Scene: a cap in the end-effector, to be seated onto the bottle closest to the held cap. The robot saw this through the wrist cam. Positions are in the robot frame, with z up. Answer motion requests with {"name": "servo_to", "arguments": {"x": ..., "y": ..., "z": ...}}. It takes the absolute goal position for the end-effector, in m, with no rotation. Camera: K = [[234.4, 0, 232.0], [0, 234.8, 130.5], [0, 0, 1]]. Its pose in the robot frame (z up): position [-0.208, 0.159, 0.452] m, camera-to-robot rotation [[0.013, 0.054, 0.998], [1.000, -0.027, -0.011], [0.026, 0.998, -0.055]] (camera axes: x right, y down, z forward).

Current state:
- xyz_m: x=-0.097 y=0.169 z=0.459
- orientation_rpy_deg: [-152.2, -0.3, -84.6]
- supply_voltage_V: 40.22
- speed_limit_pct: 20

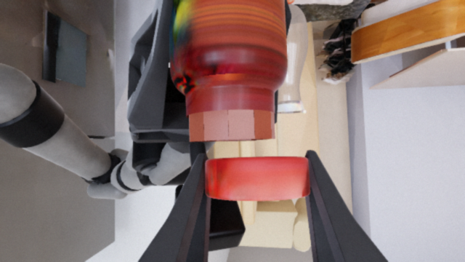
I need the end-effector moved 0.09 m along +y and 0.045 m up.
{"name": "servo_to", "arguments": {"x": -0.097, "y": 0.259, "z": 0.504}}
